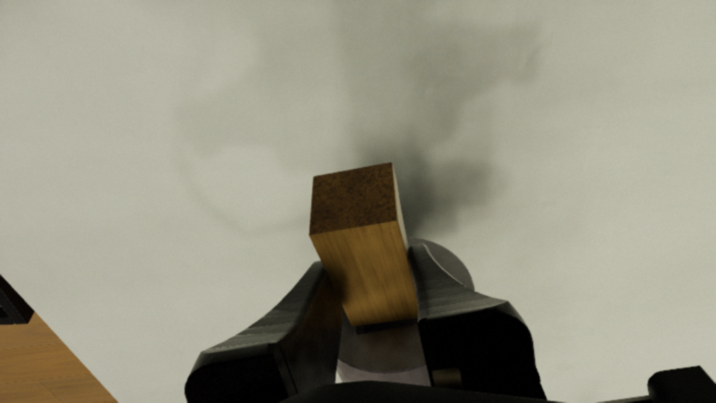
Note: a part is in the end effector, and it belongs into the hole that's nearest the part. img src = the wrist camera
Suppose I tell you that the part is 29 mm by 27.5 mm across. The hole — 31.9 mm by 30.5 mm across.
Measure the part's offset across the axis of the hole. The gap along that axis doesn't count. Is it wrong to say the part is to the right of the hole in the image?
Yes
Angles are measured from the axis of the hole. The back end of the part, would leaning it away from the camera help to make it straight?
Yes
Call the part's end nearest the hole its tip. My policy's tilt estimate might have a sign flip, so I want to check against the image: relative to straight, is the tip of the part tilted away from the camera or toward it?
The tip is tilted away from the camera.
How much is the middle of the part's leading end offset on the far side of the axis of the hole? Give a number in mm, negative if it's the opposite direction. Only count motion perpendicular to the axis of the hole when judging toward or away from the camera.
2
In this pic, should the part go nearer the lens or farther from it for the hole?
Nearer
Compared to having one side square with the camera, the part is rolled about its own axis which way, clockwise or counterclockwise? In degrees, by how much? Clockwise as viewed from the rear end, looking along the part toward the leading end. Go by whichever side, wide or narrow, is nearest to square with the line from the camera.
13 degrees clockwise
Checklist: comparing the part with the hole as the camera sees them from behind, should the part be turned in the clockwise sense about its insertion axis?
No
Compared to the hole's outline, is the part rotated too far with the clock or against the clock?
with
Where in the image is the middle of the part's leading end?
(385, 292)
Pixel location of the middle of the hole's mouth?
(391, 296)
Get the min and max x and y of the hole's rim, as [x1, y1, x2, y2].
[352, 261, 436, 334]
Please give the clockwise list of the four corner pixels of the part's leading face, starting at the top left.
(351, 270), (416, 260), (423, 317), (351, 326)
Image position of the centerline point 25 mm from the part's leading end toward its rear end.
(372, 256)
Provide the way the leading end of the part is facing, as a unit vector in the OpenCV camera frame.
[0.23, 0.68, 0.70]
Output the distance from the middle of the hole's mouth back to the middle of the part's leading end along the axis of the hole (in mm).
1
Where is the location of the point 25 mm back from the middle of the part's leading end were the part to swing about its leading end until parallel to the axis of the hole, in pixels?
(372, 253)
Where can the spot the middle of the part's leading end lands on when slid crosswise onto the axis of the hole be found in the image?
(391, 294)
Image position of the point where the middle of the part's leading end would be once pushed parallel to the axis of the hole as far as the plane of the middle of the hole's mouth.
(385, 294)
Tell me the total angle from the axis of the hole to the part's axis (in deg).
4
